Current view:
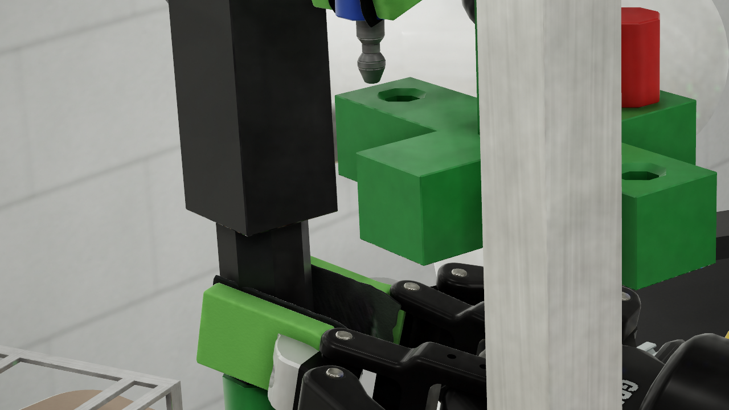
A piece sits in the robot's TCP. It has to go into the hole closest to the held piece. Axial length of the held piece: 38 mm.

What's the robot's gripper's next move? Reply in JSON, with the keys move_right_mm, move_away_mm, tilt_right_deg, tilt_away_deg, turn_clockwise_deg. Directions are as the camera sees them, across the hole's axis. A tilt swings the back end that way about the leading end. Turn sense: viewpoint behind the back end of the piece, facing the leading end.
{"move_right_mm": 7.1, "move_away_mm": -0.7, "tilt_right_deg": -1, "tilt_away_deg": -2, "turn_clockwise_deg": 0}
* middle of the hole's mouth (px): (401, 94)
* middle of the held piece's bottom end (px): (372, 82)
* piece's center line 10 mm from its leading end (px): (370, 42)
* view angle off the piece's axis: 76 degrees
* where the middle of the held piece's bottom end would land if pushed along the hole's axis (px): (372, 95)
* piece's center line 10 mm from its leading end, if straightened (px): (370, 43)
